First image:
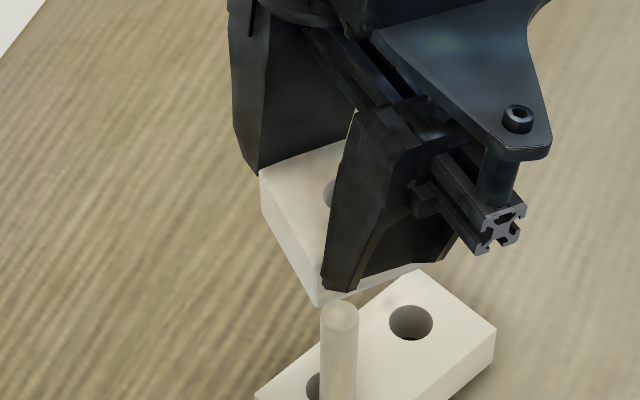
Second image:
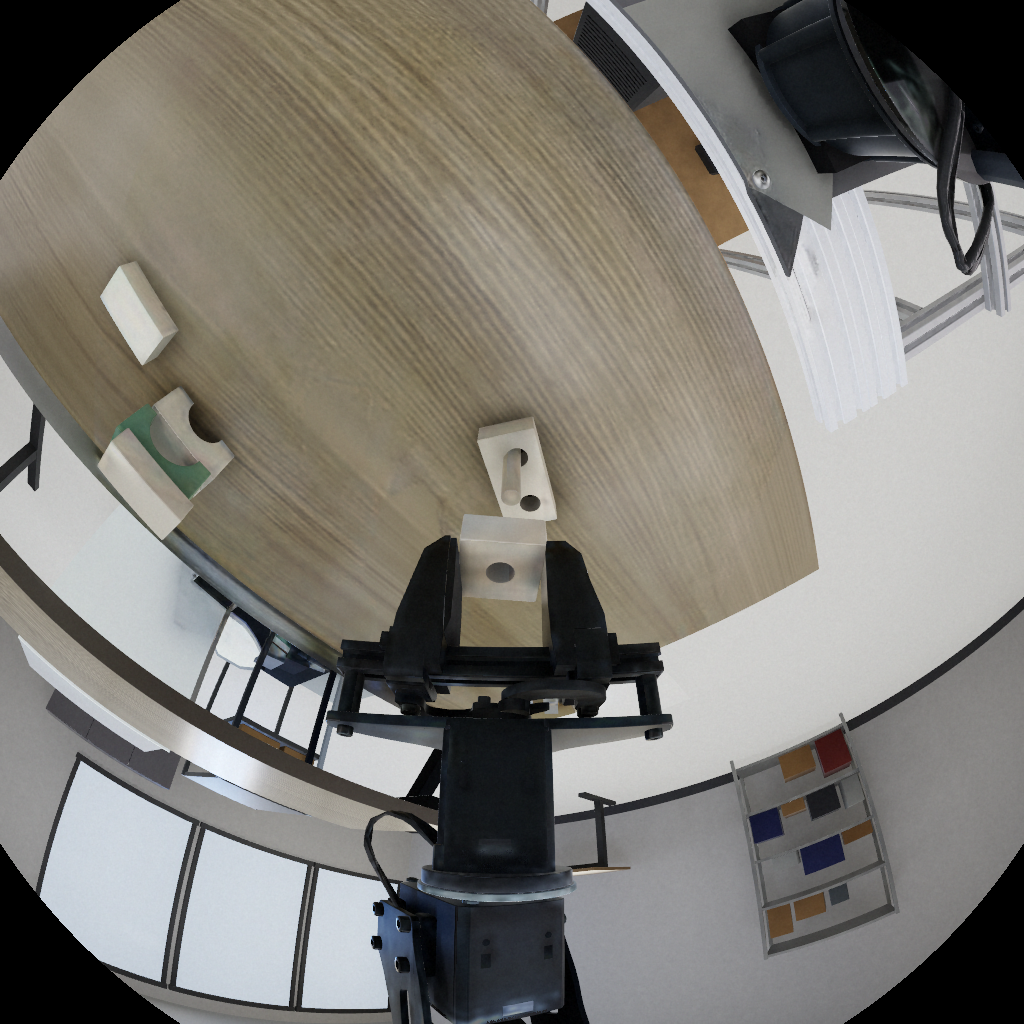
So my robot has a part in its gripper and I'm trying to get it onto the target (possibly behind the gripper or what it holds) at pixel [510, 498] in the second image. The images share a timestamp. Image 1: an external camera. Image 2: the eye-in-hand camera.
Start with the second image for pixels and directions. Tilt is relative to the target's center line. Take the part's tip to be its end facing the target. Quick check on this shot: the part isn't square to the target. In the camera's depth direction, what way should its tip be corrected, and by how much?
Toward the camera, 2°
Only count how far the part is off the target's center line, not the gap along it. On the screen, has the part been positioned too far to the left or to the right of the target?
It has been positioned too far to the left.
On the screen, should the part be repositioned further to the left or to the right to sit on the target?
It should be repositioned further to the right.
